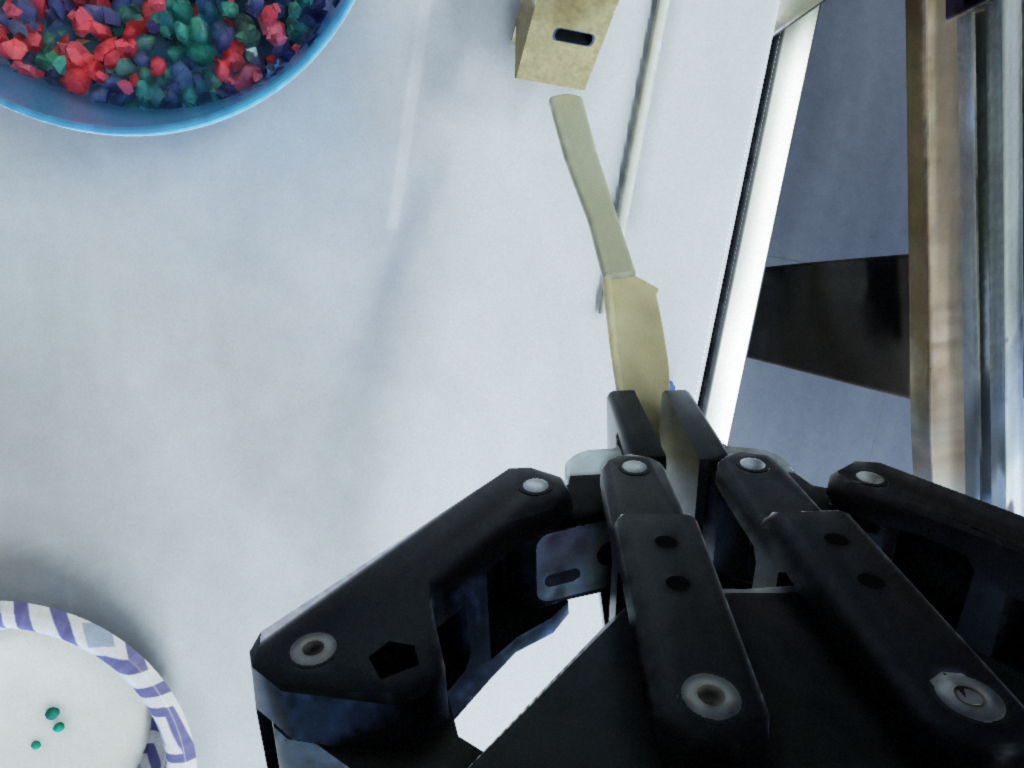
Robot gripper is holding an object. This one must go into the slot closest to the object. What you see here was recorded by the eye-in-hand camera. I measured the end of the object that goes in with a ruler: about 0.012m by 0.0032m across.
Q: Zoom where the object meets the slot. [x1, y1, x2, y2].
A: [440, 10, 690, 260]
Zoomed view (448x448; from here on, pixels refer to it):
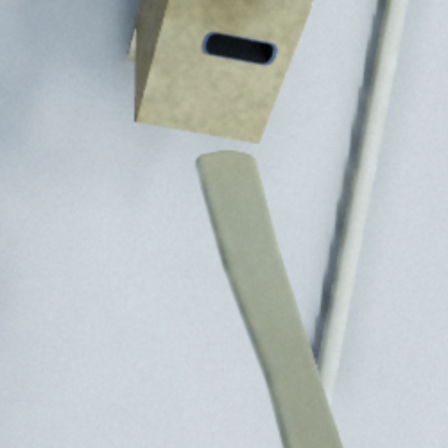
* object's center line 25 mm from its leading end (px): [242, 240]
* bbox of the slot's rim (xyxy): [205, 34, 272, 63]
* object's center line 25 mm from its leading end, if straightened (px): [225, 255]
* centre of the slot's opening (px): [239, 48]
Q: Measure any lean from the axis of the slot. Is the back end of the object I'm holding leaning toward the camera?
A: Yes.
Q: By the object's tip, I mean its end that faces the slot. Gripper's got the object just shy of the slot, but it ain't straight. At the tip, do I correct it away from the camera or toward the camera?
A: Toward
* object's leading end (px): [223, 154]
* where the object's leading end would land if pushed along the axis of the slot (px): [220, 60]
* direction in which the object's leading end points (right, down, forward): [-0.10, -0.84, 0.53]
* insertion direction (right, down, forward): [0.01, -0.91, 0.41]
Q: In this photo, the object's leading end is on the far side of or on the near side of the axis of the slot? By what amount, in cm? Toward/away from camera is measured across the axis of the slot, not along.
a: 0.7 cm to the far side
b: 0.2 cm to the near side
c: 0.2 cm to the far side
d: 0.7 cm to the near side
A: c
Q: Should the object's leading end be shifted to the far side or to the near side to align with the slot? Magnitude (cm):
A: 0.2 cm to the near side
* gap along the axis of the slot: 2.5 cm
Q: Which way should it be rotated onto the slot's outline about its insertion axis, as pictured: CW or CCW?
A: CW
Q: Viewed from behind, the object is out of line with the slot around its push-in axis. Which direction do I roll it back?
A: Clockwise
